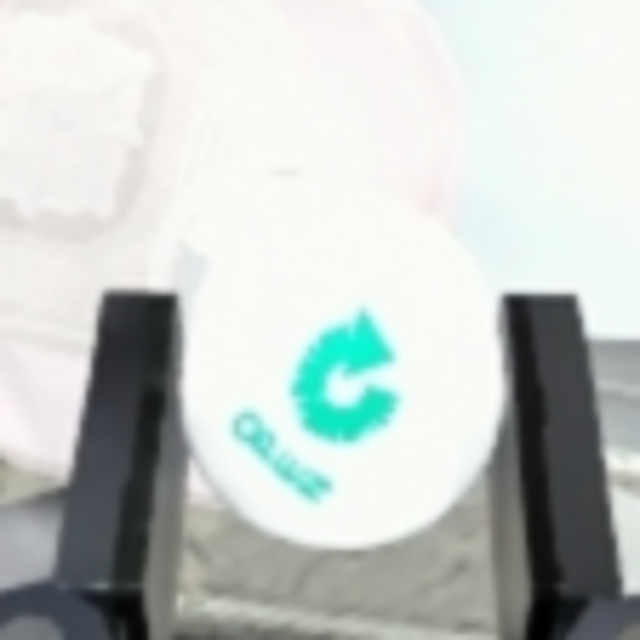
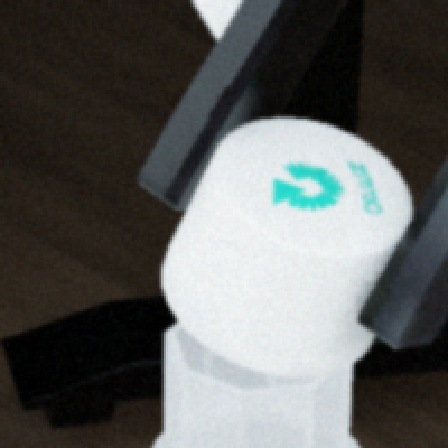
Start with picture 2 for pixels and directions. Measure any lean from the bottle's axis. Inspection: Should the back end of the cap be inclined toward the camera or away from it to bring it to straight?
The back end should be inclined 9° away from the camera.
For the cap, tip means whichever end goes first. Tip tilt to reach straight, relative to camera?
9° toward the camera.
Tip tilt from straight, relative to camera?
9° away from the camera.
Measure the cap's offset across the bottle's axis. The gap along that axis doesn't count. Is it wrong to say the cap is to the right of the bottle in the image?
No
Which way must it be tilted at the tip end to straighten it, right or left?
right
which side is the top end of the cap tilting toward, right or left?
right
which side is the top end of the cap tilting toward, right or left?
right
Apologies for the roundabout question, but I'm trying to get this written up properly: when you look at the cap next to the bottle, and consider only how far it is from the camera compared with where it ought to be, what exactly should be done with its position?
Move it closer to the camera
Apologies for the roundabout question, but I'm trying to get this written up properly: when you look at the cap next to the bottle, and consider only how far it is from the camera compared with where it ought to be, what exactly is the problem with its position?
It's too far from the camera
